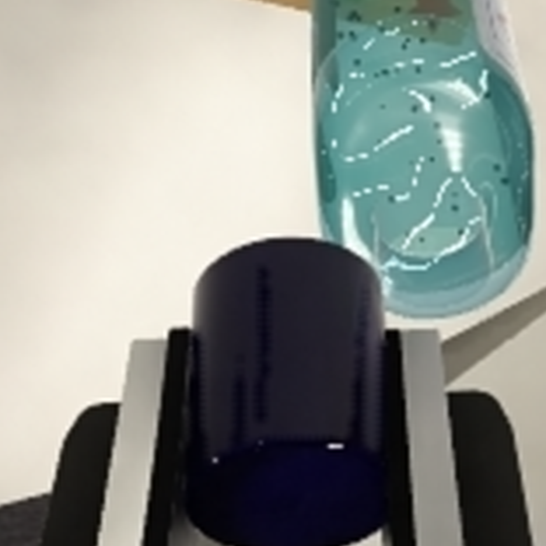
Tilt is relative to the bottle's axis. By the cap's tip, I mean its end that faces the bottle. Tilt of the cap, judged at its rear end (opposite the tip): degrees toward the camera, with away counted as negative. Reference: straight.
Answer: -5°

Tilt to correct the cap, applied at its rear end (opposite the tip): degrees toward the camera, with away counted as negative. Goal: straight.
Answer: 5°

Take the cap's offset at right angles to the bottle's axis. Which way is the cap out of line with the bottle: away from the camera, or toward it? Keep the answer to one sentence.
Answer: It is out of line toward the camera.

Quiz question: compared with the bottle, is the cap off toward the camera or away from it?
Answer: Toward it

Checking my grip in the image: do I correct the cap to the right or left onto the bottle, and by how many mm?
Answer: Right, 17.9 mm

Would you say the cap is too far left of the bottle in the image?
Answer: Yes

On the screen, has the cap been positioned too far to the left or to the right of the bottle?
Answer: It has been positioned too far to the left.
